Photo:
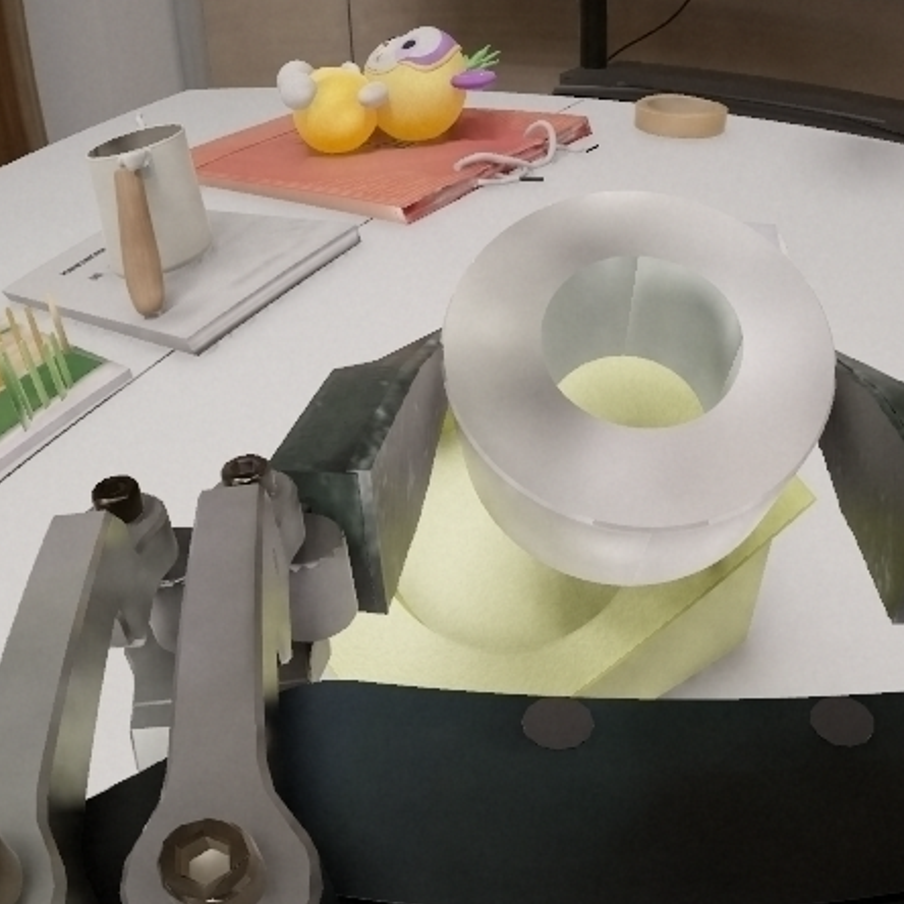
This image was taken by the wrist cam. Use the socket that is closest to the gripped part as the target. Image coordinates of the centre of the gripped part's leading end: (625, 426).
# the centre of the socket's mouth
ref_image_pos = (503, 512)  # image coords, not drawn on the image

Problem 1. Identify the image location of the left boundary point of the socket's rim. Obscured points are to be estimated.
(368, 506)

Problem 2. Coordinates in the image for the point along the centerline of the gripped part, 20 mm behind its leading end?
(635, 375)

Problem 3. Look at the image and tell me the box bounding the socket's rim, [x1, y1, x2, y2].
[368, 387, 641, 650]

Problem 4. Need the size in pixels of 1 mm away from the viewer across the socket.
4.2

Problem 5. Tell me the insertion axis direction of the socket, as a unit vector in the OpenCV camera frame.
[-0.04, 0.40, 0.92]

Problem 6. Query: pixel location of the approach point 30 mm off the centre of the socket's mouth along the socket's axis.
(493, 473)

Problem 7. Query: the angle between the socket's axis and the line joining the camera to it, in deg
15.0 deg

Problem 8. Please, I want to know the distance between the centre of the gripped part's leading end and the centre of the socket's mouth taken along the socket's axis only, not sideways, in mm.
34 mm

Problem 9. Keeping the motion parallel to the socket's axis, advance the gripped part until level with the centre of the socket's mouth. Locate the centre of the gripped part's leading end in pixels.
(612, 479)

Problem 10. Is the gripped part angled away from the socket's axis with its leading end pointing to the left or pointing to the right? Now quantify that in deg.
Right, 0.4 deg

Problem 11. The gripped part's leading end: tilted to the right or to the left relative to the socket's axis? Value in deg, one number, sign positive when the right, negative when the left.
0.4

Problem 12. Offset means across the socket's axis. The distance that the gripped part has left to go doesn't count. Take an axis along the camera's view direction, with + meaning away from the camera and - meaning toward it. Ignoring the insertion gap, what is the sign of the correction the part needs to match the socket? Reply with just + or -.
-

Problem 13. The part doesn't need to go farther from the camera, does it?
No, it doesn't.

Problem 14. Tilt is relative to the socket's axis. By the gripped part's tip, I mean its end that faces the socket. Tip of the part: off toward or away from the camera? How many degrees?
Toward, 4.4°

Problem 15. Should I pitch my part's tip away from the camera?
Yes.
